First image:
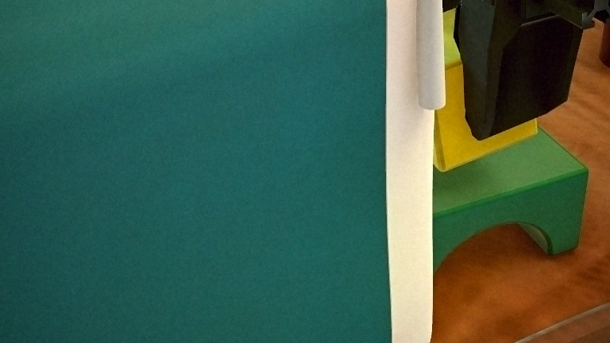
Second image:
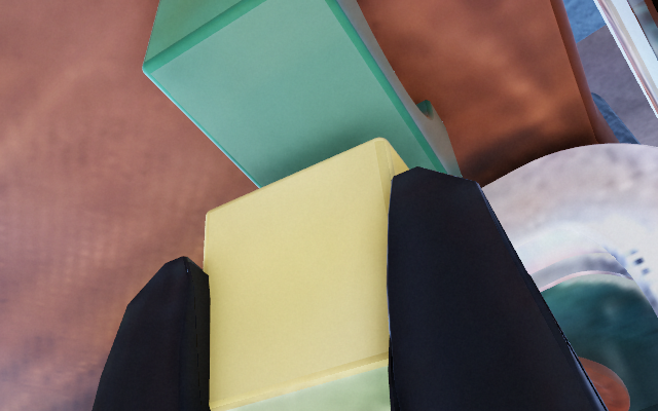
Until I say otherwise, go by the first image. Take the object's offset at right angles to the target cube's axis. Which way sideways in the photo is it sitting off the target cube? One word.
left
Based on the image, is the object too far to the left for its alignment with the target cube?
Yes
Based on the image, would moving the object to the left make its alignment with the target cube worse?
Yes
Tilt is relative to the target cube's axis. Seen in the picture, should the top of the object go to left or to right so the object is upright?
right
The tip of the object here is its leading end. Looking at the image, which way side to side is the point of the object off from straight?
Right
